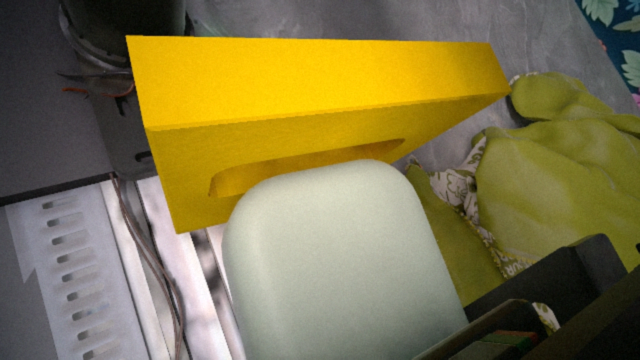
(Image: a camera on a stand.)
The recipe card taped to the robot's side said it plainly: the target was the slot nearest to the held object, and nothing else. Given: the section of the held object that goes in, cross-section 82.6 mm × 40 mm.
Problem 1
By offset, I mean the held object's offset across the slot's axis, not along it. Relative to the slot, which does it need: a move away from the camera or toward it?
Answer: toward
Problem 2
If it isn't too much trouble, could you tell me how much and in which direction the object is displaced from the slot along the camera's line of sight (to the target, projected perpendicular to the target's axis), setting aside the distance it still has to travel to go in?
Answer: 4 mm away from the camera
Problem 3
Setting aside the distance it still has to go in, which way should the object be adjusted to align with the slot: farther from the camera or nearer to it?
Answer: Nearer
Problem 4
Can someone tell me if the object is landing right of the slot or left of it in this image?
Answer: It's landing left of it.
